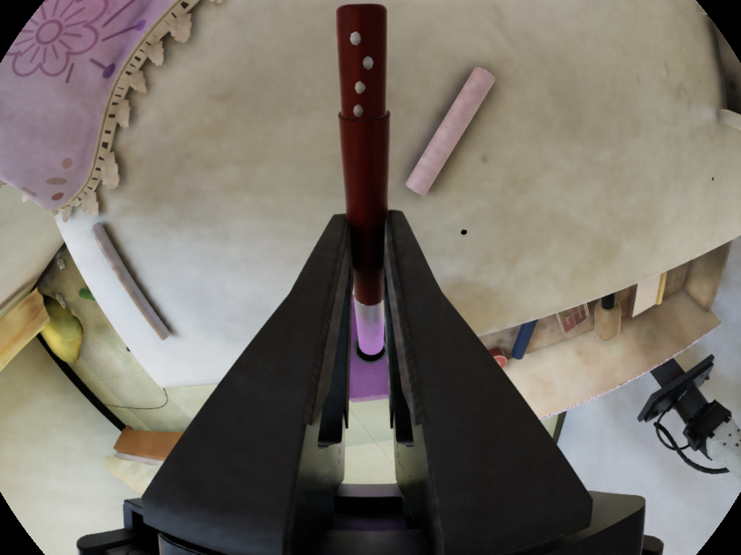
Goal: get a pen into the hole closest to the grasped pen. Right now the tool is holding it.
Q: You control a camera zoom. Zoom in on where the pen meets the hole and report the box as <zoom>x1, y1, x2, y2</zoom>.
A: <zoom>310, 290, 420, 400</zoom>
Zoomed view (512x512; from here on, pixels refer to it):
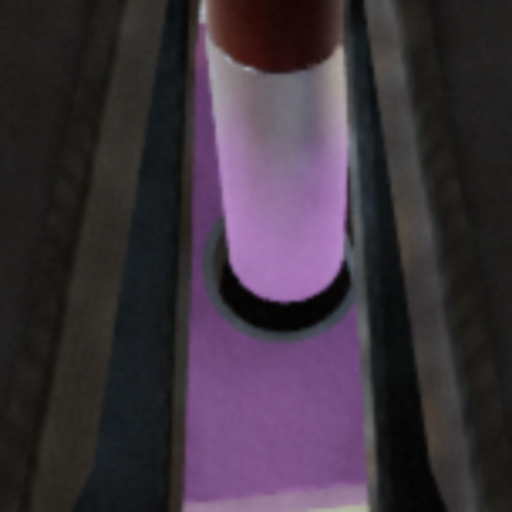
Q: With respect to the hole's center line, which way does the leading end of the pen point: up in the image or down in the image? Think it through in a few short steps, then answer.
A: Leading end at [286, 253]
30 mm back along its center line: [281, 92]
If it were straight, that would be at [278, 161]
The difference has a component of 71.3 px up in the image
At about 11.32 px/mm, that's 71.3 / 11.32 = 6.3 mm
Its rear end leans asin(6.3 / 30) = 12° that way, so its leading end points down in the image
Answer: Down
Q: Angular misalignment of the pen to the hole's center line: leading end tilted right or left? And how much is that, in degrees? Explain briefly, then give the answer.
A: Leading end at [286, 253]
30 mm back along its center line: [281, 92]
If it were straight, that would be at [278, 161]
The difference has a component of 2.5 px right
At about 12.16 px/mm, that's 2.5 / 12.16 = 0.2 mm
Its rear end leans asin(0.2 / 30) = 0° that way
Answer: 0 deg
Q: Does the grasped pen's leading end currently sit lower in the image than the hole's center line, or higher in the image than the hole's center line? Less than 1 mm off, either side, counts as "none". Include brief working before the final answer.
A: Leading end at [286, 253], hole at [283, 264]
Gap along the axis ≈ 5.1 mm
Pushed straight in, it lands at [287, 265]
Its miss has a component of 1.8 px down in the image
Scale that way ≈ 9.08 px/mm
Offset = 1.8 / 9.08 = 0.2 mm
Answer: none
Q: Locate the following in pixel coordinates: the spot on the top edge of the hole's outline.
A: [283, 197]
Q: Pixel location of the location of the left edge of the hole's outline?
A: [212, 264]
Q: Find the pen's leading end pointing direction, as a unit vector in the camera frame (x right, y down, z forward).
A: [0.02, 0.64, 0.77]
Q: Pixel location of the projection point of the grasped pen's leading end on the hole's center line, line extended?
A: [282, 251]
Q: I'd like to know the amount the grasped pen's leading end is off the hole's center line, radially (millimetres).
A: 0.5 mm
